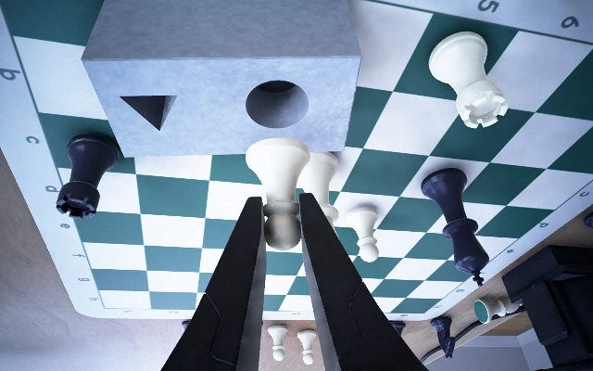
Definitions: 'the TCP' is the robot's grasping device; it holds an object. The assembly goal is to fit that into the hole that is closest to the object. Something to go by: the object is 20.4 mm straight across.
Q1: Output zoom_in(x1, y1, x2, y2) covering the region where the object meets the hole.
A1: zoom_in(120, 10, 420, 310)
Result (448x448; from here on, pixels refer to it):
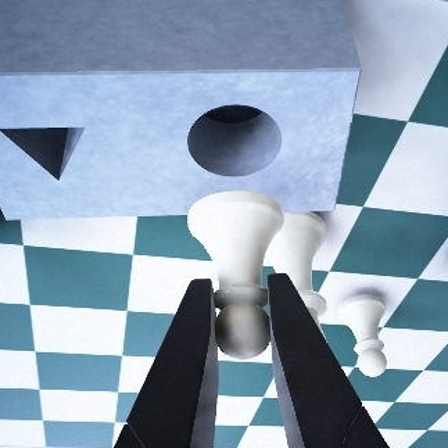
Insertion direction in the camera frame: [-0.07, -0.79, 0.60]
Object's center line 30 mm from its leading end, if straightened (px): (242, 331)
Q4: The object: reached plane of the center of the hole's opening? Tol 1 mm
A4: No
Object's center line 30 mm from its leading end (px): (244, 346)
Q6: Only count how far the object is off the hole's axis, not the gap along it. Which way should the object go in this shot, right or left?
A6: It should go right.
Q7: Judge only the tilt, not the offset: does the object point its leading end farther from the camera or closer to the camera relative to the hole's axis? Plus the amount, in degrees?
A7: Closer, 14 degrees
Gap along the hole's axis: 17 mm
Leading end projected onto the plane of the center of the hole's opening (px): (232, 156)
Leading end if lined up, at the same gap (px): (238, 198)
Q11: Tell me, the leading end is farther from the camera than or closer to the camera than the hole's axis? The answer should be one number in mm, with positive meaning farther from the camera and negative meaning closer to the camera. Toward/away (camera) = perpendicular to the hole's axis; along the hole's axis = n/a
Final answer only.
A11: 4
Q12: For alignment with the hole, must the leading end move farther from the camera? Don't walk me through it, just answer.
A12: No
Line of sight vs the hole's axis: 42 degrees
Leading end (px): (235, 211)
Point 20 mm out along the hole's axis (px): (239, 208)
